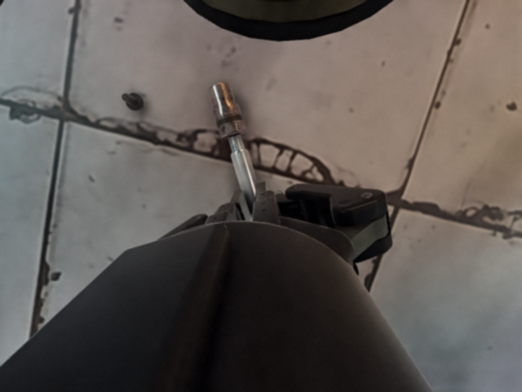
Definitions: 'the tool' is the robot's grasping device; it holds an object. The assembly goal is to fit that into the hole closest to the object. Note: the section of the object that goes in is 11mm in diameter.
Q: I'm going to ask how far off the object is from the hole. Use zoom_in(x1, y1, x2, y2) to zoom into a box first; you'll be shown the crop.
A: zoom_in(180, 110, 280, 210)
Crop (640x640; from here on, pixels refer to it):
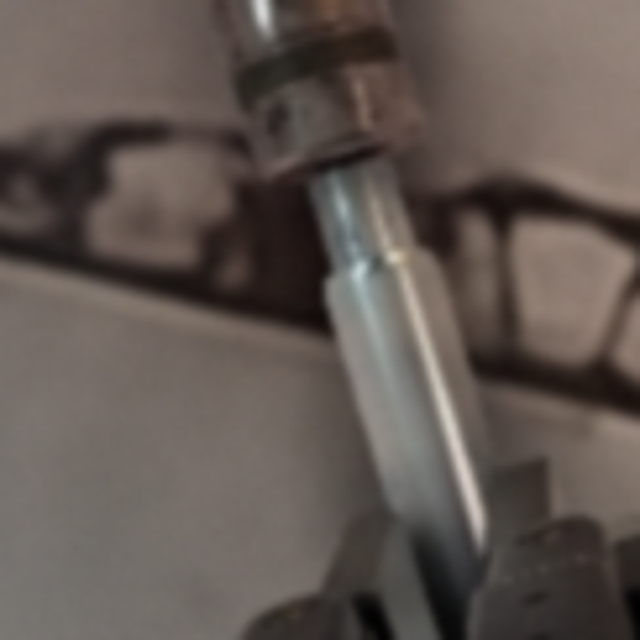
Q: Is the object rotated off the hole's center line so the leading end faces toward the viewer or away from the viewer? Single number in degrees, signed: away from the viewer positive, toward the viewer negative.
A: 4
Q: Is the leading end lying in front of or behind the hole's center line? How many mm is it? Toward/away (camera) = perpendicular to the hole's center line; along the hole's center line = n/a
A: Unclear from this view: probably between 7 mm in front and 10 mm behind. A closer look or another angle would help.
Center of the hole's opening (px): (345, 159)
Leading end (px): (349, 175)
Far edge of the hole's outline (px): (348, 166)
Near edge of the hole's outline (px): (343, 151)
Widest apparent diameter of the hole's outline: 99 px
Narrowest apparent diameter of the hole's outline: 16 px
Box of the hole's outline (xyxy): [298, 142, 393, 175]
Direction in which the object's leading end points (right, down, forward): [-0.29, -0.95, -0.06]
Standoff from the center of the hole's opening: 2 mm
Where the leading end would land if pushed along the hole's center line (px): (345, 162)
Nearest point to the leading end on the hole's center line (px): (350, 172)
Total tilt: 4°
